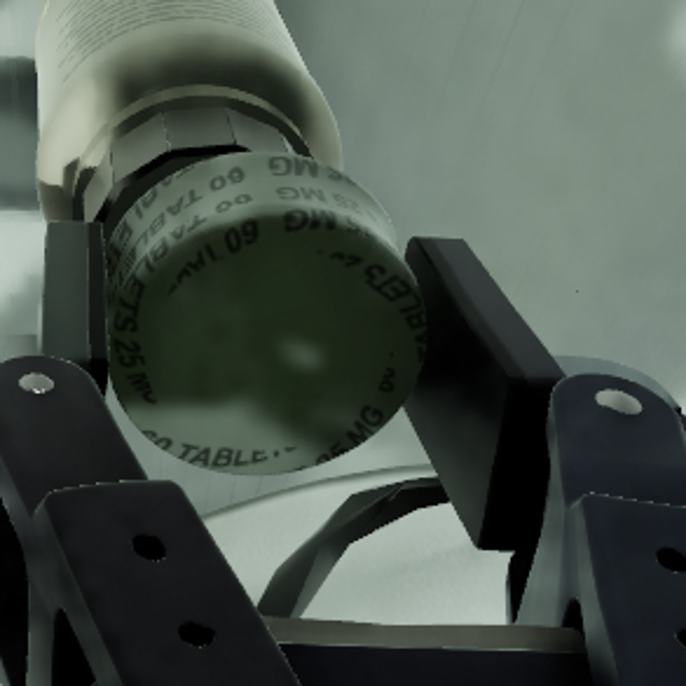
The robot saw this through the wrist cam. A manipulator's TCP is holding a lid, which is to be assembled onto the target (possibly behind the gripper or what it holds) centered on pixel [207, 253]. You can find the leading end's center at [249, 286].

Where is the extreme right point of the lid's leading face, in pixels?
[400, 250]
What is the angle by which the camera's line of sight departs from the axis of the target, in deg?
31.3 deg
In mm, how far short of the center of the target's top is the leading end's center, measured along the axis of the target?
10 mm
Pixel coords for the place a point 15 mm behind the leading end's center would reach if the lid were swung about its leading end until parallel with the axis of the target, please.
[268, 353]
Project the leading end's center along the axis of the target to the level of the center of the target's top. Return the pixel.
[238, 246]
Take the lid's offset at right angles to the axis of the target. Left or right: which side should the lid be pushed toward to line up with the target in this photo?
left
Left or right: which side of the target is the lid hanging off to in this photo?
right
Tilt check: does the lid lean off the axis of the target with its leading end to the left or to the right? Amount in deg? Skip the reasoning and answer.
right, 0.6 deg
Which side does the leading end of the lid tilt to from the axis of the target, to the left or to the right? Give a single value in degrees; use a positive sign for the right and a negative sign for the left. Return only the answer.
0.6
